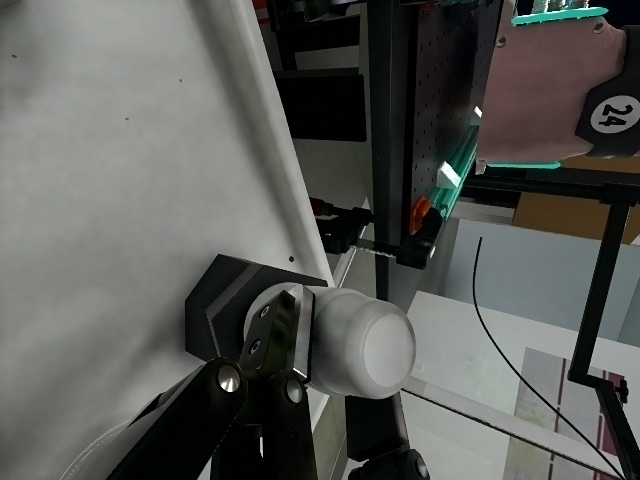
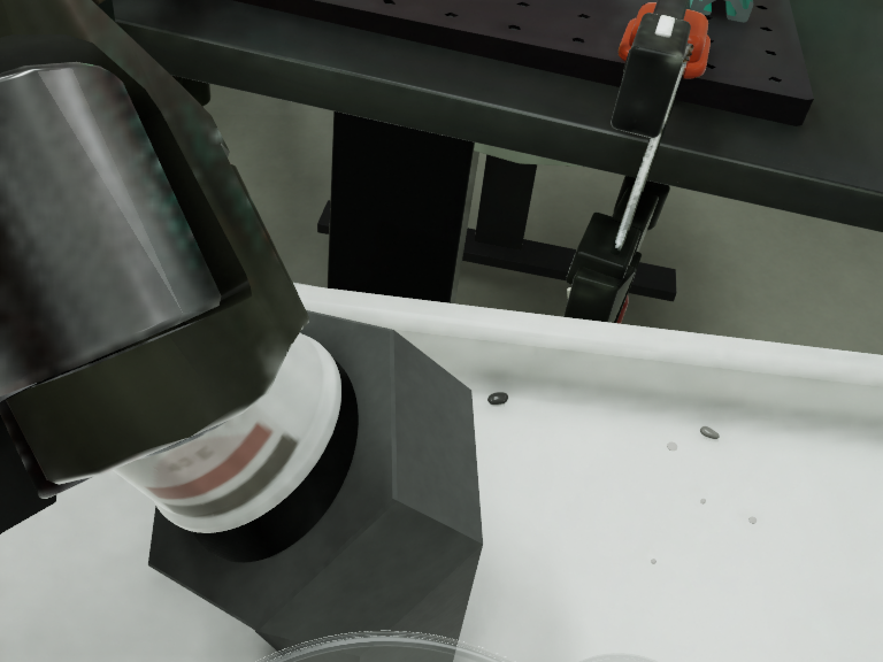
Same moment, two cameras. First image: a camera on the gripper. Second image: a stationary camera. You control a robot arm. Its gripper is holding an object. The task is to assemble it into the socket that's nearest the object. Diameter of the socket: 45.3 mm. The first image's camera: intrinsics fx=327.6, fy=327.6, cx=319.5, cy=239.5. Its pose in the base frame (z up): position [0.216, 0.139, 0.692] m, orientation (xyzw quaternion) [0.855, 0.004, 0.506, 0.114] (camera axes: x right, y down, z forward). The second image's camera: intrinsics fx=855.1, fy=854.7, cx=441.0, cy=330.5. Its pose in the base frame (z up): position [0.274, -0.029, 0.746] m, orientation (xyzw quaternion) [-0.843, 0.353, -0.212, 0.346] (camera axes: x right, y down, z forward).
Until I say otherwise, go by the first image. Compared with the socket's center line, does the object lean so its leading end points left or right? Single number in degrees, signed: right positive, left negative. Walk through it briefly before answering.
Leading end at (286,328)
50 mm back along its center line: (349,341)
If it were straight, that would be at (329,356)
The difference has a component of 20.9 px right
At about 2.51 px/mm, that's 20.9 / 2.51 = 8.3 mm
Its back end leans asin(8.3 / 50) = 10° that way, so its leading end points left
Answer: -10

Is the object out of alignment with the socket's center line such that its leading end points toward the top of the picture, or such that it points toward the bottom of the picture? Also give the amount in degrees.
Down, 5°

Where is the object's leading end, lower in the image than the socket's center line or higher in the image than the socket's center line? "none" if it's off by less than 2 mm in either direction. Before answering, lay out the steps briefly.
Leading end at (286,328), socket at (282,332)
Gap along the axis ≈ 3.9 mm
Pushed straight in, it lands at (284,326)
Its miss has a component of 5.9 px toward the top of the picture
Scale that way ≈ 2.02 px/mm
Offset = 5.9 / 2.02 = 2.9 mm
Answer: Higher
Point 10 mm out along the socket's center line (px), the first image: (288,337)
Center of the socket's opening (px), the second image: (266,449)
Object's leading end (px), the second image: (249,431)
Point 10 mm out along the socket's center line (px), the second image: (232,432)
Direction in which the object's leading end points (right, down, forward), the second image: [0.45, 0.59, 0.67]
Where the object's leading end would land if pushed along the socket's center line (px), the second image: (262,437)
